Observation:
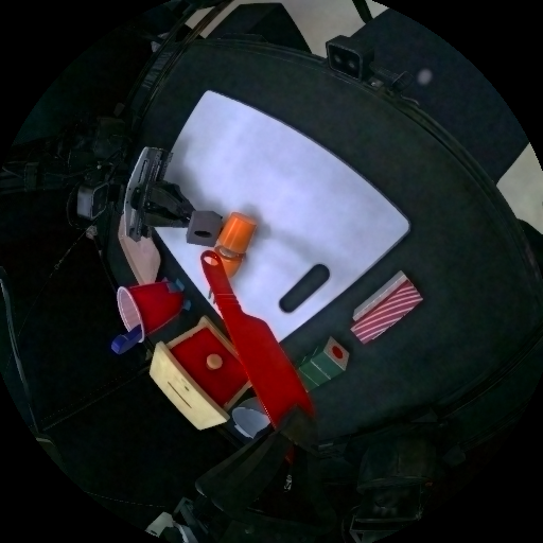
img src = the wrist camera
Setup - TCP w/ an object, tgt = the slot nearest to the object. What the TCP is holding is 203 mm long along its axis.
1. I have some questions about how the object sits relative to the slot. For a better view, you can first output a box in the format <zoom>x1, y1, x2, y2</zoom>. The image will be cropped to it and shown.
<zoom>120, 200, 260, 340</zoom>
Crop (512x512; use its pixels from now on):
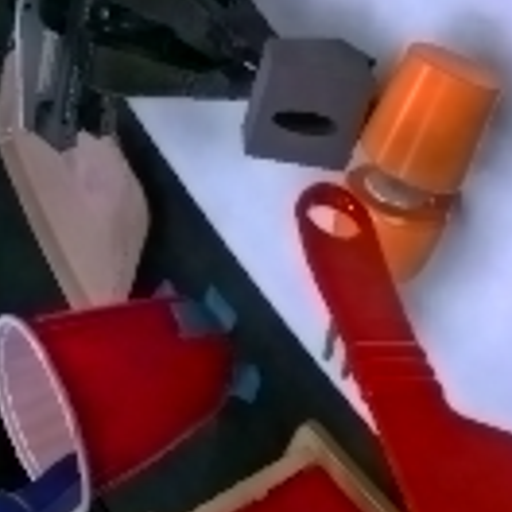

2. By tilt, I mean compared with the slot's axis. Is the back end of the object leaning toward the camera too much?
No

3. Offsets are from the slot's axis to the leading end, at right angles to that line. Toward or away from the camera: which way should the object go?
Away from the camera

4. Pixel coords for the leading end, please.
(320, 189)

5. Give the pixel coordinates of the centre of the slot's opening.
(305, 123)

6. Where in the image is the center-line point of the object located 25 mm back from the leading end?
(344, 245)

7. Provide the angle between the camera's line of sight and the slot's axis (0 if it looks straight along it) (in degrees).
29

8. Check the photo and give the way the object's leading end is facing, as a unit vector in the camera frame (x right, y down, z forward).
[-0.48, -0.67, 0.57]

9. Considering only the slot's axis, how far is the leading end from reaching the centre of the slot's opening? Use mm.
Can't tell exactly at this size: roughly 37 to 64 mm. A closer look would settle it.

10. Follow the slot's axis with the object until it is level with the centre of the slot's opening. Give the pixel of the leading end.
(301, 114)

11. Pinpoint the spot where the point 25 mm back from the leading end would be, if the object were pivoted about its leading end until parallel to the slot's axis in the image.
(334, 240)
